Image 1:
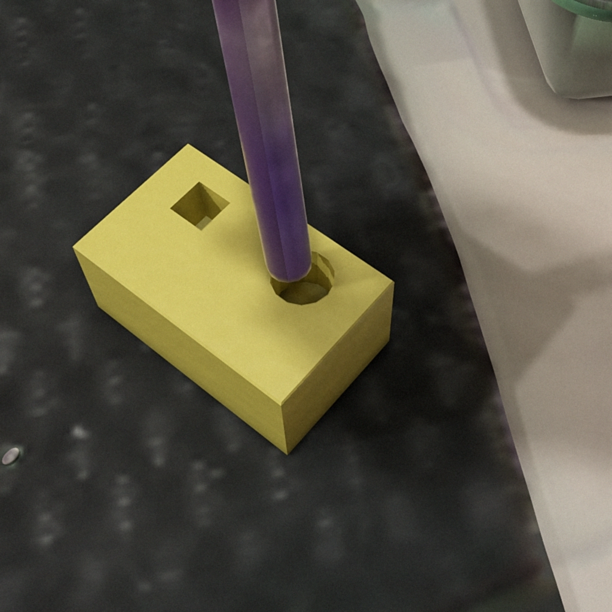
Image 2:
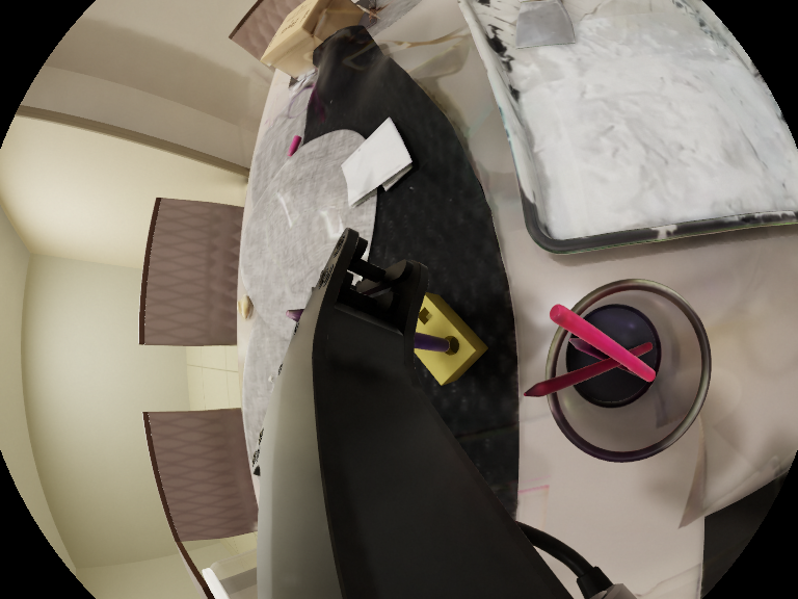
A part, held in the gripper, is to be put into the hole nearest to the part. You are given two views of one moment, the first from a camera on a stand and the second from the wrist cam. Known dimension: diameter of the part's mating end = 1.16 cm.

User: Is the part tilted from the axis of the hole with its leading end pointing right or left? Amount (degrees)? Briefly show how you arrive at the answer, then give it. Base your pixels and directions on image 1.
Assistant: Leading end at [290, 269]
50 mm back along its center line: [265, 115]
If it were straight, that would be at [278, 137]
The difference has a component of 12.3 px left
At about 4.92 px/mm, that's 12.3 / 4.92 = 2.5 mm
Its tail end leans asin(2.5 / 50) = 3° that way, so its leading end points right
Final answer: Right, 3 degrees
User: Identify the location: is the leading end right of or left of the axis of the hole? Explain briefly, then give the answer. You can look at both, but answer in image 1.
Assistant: Leading end at [290, 269], hole at [302, 276]
Gap along the axis ≈ 3.9 mm
Pushed straight in, it lands at [290, 278]
Its miss has a component of 11.5 px left
Scale that way ≈ 4.01 px/mm
Offset = 11.5 / 4.01 = 2.9 mm
Final answer: Left
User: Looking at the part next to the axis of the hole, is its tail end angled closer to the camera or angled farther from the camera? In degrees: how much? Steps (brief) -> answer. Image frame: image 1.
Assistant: Leading end at [290, 269]
50 mm back along its center line: [265, 115]
If it were straight, that would be at [278, 137]
The difference has a component of 24.1 px farther from the camera
At about 3.79 px/mm, that's 24.1 / 3.79 = 6.4 mm
Its tail end leans asin(6.4 / 50) = 7° that way, so its leading end points closer to the camera
Final answer: Farther, 7 degrees
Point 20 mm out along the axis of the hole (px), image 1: [299, 231]
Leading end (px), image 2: [445, 345]
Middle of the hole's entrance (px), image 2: [450, 345]
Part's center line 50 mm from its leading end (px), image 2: [408, 339]
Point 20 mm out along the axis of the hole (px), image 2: [438, 346]
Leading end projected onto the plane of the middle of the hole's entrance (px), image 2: [447, 345]
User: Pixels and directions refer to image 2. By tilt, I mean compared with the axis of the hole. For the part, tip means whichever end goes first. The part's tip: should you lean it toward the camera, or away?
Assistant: away
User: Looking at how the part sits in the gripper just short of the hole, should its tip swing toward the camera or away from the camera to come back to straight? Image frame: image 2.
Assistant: Its tip should swing 2° away from the camera.
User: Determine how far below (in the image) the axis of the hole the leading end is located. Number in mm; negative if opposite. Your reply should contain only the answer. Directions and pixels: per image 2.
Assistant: -0.3
